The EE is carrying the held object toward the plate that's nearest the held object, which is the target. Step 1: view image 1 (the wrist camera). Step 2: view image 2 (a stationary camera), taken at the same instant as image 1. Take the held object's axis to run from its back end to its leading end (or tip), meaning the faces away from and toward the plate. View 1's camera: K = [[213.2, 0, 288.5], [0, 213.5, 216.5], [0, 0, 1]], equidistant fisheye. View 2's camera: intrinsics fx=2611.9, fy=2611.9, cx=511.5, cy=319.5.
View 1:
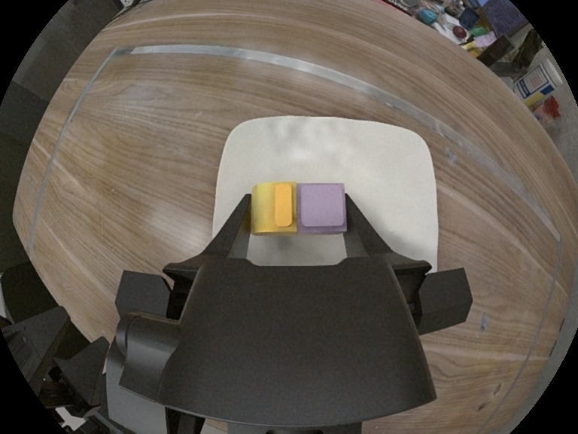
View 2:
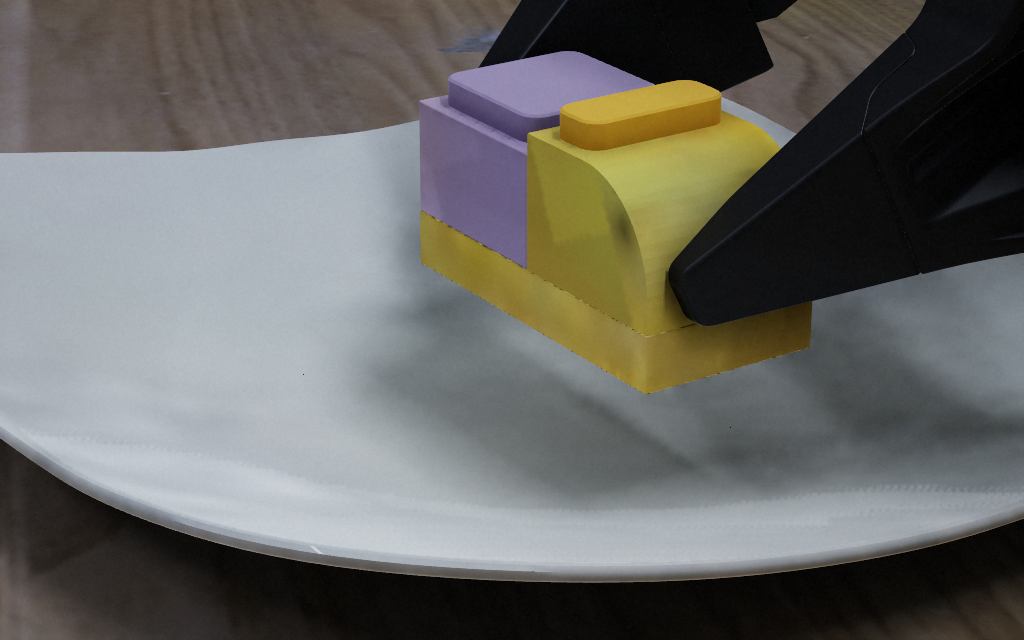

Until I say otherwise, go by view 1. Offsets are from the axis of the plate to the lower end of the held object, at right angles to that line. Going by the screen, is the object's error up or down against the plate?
The error is up on the screen.
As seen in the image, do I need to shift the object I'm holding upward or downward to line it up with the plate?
downward
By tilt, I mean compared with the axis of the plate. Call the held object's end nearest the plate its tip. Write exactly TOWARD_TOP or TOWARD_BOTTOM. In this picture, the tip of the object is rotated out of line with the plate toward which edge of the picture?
TOWARD_BOTTOM
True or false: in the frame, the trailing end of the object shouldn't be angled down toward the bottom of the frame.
False
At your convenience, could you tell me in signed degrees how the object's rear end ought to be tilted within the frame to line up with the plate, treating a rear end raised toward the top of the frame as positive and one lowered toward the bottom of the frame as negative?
-4°
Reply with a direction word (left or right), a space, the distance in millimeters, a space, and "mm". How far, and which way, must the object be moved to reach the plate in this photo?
right 34 mm
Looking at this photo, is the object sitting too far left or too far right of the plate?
It's sitting too far left.
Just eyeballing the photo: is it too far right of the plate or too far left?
It's too far left.
